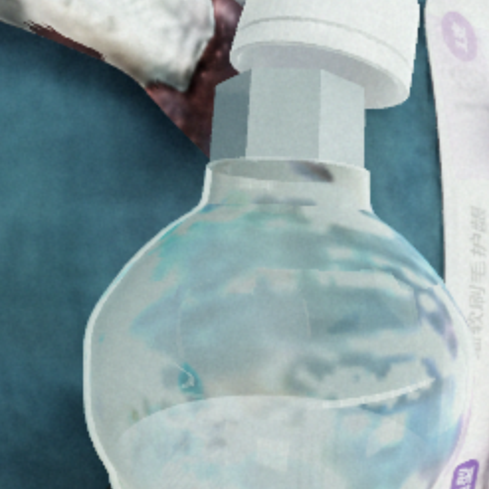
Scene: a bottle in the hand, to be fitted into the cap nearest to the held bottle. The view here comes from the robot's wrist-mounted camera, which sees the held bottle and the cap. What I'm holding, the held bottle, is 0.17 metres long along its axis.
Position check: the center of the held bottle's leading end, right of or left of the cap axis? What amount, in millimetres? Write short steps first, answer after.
Leading end at (291, 95), cap at (318, 79)
Gap along the axis ≈ 3.6 mm
Pushed straight in, it lands at (295, 75)
Its miss has a component of 23.0 px left
Scale that way ≈ 6.01 px/mm
Offset = 23.0 / 6.01 = 3.8 mm
=> Left, 3.8 mm

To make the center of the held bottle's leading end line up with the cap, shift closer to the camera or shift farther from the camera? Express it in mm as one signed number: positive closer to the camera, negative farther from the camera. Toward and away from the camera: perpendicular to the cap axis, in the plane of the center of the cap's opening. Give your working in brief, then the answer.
Leading end at (291, 95), cap at (318, 79)
Gap along the axis ≈ 3.6 mm
Pushed straight in, it lands at (295, 75)
Its miss has a component of 0.3 px farther from the camera
Scale that way ≈ 1.83 px/mm
Offset = 0.3 / 1.83 = 0.2 mm
=> +0.2

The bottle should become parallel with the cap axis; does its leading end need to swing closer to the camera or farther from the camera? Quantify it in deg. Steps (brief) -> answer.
If it were straight, the bottle would be seen about 75° from end-on
It's seen about 71° from end-on
Its rear end leans 75 - 71 = 4° closer to the camera, so its leading end points farther from the camera
=> Closer, 4°

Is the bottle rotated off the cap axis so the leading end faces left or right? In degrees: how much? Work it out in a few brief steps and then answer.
Leading end at (291, 95)
50 mm back along its center line: (278, 397)
If it were straight, that would be at (228, 382)
The difference has a component of 51.1 px right
At about 5.93 px/mm, that's 51.1 / 5.93 = 8.6 mm
Its rear end leans asin(8.6 / 50) = 10° that way, so its leading end points left
=> Left, 10°

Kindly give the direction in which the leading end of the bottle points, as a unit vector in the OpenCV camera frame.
[0.04, -1.00, 0.08]

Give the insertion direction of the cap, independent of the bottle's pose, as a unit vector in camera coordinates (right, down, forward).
[0.22, -0.98, 0.02]
